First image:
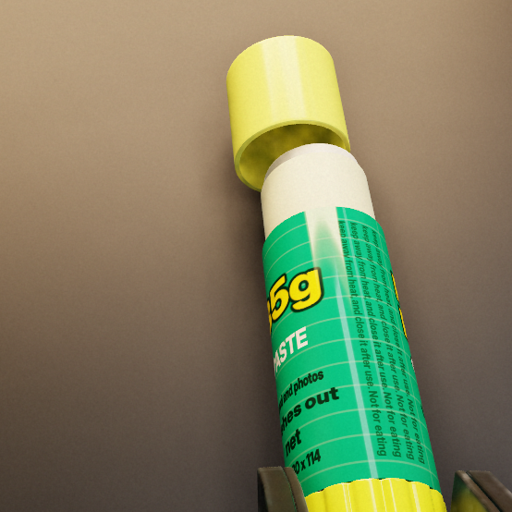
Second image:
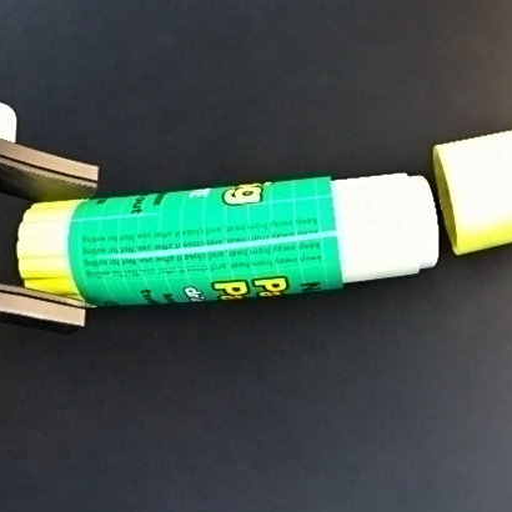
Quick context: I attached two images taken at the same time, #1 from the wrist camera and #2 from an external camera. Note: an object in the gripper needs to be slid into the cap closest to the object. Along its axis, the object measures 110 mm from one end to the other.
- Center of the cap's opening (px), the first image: [292, 160]
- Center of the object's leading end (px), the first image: [311, 178]
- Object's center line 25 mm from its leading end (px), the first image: [323, 251]
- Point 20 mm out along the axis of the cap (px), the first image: [301, 223]
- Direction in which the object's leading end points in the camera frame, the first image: [-0.02, -0.81, 0.58]
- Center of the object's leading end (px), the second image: [427, 221]
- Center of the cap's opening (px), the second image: [445, 200]
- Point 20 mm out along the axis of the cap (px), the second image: [372, 215]
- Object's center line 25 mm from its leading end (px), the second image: [334, 232]
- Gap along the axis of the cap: 5.8 mm
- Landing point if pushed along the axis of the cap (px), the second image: [448, 216]
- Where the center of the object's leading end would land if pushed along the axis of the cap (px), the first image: [308, 161]
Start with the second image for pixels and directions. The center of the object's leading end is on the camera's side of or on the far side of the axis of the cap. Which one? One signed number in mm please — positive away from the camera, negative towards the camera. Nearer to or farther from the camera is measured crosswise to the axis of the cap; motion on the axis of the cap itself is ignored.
-0.8
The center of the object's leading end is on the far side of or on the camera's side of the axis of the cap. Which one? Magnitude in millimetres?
0.8 mm to the camera's side
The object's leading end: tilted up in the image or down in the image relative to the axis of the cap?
Down
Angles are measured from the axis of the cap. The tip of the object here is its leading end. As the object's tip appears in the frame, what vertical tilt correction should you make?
Tip tilted up
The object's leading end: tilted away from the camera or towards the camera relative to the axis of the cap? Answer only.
Away
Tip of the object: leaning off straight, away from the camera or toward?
Away
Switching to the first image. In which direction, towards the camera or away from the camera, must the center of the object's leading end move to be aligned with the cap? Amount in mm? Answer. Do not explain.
1.7 mm towards
